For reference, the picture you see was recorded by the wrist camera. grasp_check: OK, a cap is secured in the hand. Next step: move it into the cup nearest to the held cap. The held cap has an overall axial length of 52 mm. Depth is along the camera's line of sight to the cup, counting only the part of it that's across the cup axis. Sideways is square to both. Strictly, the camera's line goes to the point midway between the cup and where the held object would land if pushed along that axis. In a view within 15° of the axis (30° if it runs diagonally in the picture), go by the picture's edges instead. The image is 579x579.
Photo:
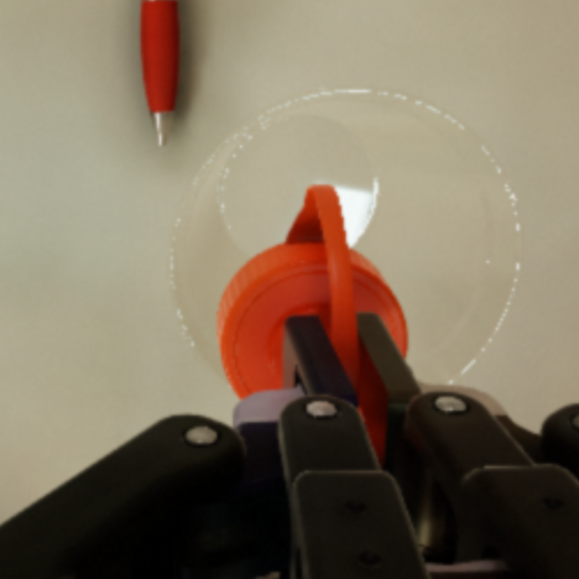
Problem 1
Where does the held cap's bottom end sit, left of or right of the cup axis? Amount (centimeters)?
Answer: 1.46 cm left
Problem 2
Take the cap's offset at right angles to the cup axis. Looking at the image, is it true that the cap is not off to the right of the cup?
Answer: Yes
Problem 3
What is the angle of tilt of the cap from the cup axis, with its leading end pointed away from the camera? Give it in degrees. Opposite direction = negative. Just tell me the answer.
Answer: 0
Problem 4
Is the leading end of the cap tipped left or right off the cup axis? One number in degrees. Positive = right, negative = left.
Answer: 1
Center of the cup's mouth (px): (345, 266)
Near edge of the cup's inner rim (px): (266, 115)
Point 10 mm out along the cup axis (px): (353, 278)
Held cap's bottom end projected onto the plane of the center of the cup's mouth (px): (290, 284)
